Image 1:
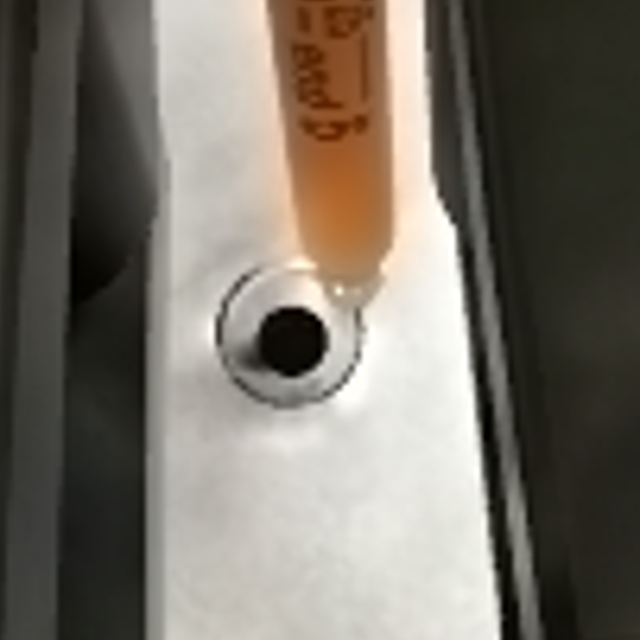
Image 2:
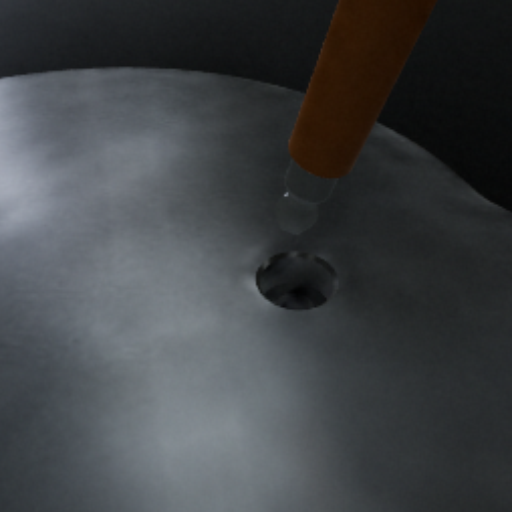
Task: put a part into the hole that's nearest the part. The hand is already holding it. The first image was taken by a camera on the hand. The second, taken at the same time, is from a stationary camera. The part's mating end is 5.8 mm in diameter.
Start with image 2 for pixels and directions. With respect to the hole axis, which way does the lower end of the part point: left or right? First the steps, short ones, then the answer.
Lower end at (291, 222)
20 mm back along its center line: (349, 87)
If it were straight, that would be at (302, 65)
The difference has a component of 48.2 px right
At about 10.04 px/mm, that's 48.2 / 10.04 = 4.8 mm
Its upper end leans asin(4.8 / 20) = 14° that way, so its lower end points left
So: Left

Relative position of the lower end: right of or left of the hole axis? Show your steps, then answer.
Lower end at (291, 222), hole at (297, 279)
Gap along the axis ≈ 15.7 mm
Pushed straight in, it lands at (286, 304)
Its miss has a component of 9.0 px left
Scale that way ≈ 6.46 px/mm
Offset = 9.0 / 6.46 = 1.4 mm
So: Left

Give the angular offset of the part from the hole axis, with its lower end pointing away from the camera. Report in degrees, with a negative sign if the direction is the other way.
7

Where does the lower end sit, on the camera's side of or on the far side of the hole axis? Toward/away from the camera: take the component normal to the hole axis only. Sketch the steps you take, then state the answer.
Lower end at (291, 222), hole at (297, 279)
Gap along the axis ≈ 15.7 mm
Pushed straight in, it lands at (286, 304)
Its miss has a component of 26.0 px towards the camera
Scale that way ≈ 4.67 px/mm
Offset = 26.0 / 4.67 = 5.6 mm
So: Camera's side
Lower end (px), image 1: (351, 287)
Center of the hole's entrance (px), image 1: (290, 333)
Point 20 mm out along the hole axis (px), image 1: (283, 305)
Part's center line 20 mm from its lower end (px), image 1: (341, 181)
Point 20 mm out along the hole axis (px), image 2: (306, 170)
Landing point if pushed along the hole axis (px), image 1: (351, 310)

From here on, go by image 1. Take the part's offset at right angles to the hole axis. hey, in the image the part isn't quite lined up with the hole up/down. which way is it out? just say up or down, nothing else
up

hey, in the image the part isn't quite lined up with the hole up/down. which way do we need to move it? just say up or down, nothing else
down

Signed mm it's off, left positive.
-5.3 mm

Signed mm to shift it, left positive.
5.3 mm
